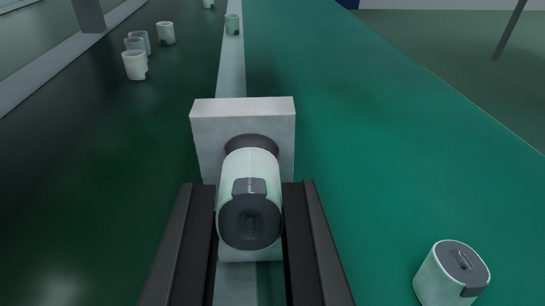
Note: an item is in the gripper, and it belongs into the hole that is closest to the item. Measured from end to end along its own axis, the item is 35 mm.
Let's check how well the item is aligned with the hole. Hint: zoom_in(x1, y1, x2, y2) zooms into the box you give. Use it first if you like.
zoom_in(150, 100, 320, 270)
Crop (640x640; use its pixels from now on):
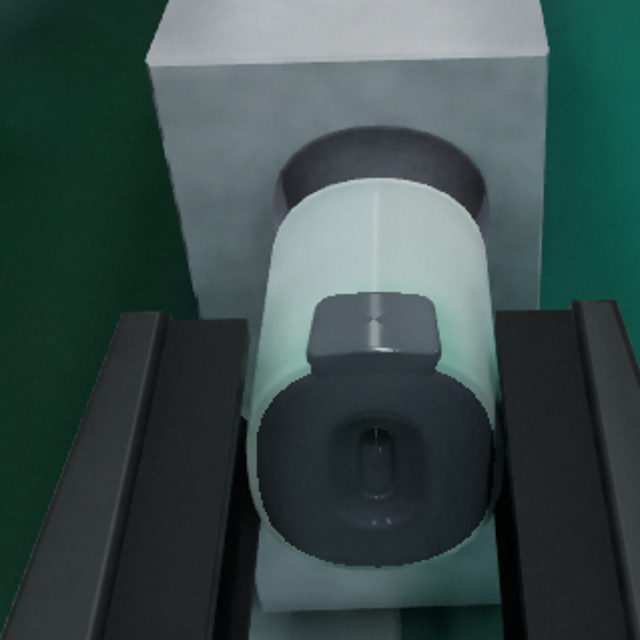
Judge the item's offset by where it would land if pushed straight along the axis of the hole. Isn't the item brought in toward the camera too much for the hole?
No
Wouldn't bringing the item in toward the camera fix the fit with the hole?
Yes
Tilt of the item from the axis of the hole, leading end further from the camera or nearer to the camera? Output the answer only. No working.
Further
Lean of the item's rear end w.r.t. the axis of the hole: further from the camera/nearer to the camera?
Nearer
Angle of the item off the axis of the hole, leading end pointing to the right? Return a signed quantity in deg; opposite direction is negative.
-1
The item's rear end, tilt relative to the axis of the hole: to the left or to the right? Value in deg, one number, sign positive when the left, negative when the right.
-1
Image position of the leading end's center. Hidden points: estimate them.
(379, 280)
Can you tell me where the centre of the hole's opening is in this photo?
(382, 224)
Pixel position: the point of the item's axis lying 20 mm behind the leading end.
(378, 377)
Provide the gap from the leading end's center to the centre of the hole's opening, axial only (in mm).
6.7
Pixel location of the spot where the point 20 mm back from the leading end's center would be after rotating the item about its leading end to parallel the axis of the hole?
(374, 397)
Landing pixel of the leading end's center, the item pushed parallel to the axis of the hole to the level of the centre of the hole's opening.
(381, 247)
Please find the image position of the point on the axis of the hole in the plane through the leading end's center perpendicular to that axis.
(380, 257)
